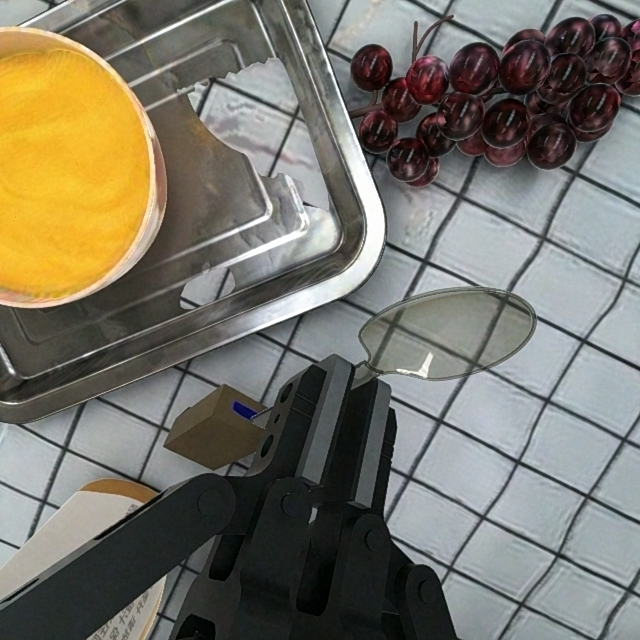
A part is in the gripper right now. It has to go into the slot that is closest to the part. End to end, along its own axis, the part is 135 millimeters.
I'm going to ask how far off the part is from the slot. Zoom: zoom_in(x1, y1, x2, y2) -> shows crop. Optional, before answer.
zoom_in(200, 370, 310, 480)
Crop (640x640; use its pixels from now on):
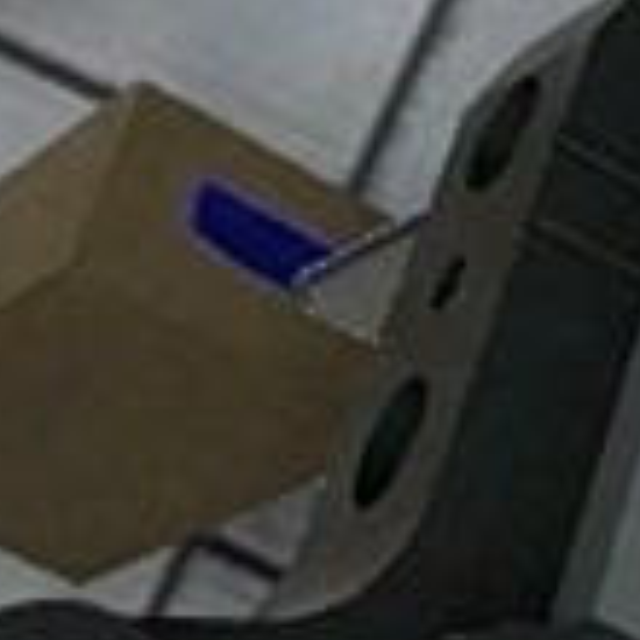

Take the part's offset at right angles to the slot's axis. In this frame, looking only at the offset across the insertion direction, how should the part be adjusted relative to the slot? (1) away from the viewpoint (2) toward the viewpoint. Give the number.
1

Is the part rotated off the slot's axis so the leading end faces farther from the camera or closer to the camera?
farther

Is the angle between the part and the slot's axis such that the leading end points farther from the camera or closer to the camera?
farther

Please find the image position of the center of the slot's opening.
(269, 248)

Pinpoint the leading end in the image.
(336, 321)

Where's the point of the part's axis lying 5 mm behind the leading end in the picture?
(362, 308)

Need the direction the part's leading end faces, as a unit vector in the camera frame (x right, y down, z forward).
[-0.49, 0.38, 0.78]

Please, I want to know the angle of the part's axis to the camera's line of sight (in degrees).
25 degrees

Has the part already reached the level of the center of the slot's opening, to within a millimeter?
no

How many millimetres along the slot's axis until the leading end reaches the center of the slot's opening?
7.3 mm

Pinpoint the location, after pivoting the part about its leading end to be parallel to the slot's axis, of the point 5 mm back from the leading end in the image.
(371, 303)

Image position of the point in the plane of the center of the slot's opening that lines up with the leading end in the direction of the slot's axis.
(288, 347)
